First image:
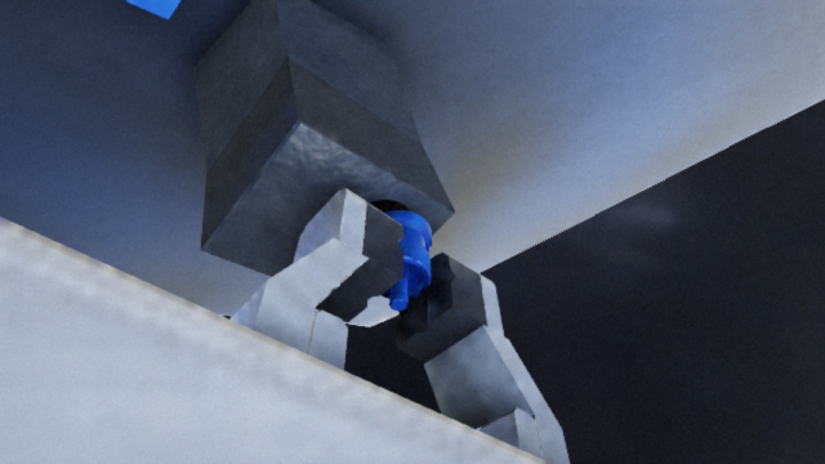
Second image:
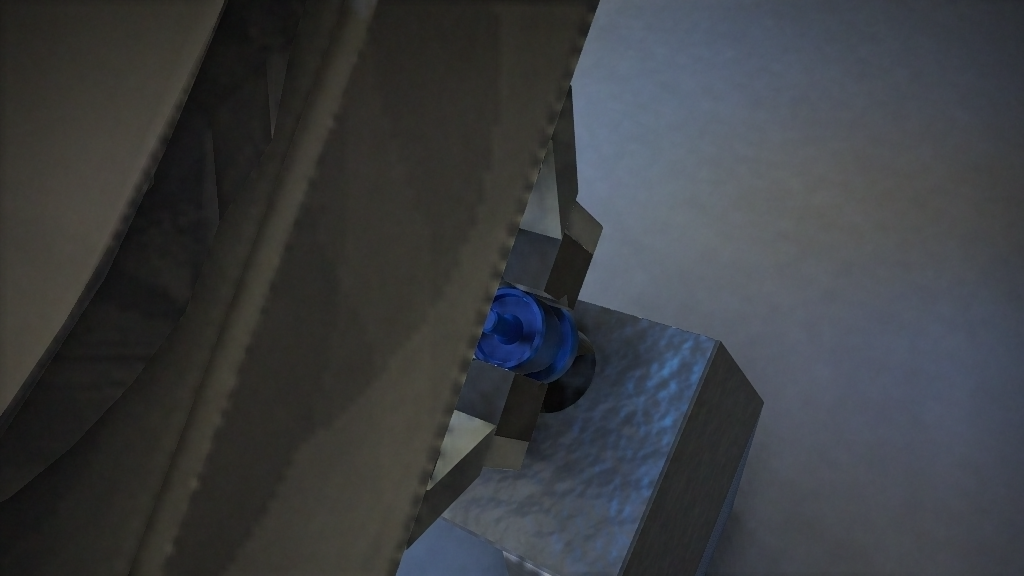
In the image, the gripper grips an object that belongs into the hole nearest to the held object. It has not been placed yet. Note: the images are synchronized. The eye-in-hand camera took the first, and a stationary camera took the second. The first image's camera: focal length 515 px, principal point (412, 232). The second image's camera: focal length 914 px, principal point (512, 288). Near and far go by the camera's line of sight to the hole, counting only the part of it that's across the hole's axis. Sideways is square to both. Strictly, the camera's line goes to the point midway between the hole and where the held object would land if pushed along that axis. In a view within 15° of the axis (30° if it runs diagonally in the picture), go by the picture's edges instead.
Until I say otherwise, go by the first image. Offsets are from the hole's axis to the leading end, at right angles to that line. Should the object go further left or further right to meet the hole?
left

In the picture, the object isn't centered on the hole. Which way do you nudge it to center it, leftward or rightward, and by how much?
Leftward, 4 mm

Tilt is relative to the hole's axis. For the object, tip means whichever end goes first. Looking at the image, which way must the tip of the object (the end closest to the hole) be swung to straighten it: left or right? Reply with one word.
left

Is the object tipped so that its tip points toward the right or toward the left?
Its tip points toward the right.

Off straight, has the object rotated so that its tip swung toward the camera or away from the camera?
Away from the camera

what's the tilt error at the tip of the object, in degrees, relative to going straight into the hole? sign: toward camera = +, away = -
-3°

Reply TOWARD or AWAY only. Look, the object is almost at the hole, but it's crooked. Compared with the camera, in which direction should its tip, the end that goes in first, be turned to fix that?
TOWARD
